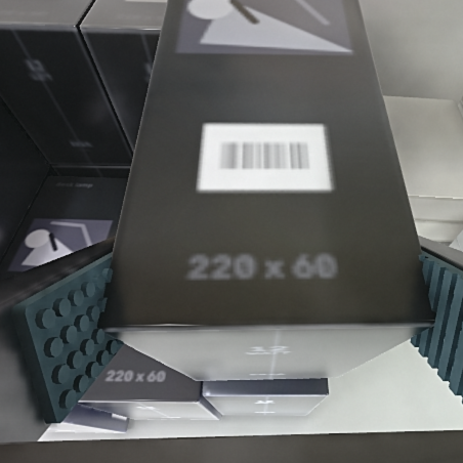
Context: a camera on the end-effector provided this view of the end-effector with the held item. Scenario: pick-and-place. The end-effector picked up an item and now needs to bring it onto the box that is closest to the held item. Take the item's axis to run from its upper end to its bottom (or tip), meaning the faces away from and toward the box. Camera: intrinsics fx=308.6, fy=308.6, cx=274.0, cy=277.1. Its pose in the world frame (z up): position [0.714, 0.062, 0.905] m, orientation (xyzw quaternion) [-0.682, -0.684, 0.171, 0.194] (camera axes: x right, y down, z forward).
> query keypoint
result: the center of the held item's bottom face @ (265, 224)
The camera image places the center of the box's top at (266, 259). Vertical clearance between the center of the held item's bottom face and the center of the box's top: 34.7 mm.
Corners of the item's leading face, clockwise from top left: (215, 120), (312, 120), (339, 377), (194, 381)
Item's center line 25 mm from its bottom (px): (265, 199)
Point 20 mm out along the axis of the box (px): (267, 242)
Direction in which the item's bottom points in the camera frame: [-0.03, 0.41, 0.91]
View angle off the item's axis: 34°
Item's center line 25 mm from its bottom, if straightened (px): (265, 195)
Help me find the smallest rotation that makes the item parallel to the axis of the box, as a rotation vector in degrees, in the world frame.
[0, -6, 0]
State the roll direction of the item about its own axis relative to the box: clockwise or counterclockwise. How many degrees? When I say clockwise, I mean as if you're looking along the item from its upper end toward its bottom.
1° counterclockwise
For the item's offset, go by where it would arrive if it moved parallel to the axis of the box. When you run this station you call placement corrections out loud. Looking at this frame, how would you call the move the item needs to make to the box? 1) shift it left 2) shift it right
2
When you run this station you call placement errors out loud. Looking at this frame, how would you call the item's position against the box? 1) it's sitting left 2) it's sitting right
1
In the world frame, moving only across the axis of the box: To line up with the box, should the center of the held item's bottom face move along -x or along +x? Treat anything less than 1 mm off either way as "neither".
+x
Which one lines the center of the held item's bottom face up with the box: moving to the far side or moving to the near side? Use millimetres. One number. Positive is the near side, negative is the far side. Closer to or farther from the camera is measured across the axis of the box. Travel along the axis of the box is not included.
+3.2
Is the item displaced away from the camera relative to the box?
Yes
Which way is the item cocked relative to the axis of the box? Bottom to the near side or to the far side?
Far side
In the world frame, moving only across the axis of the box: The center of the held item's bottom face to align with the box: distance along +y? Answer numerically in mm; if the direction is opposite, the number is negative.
+1.3
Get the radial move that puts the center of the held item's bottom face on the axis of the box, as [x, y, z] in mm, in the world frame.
[3.2, 1.3, 0.0]
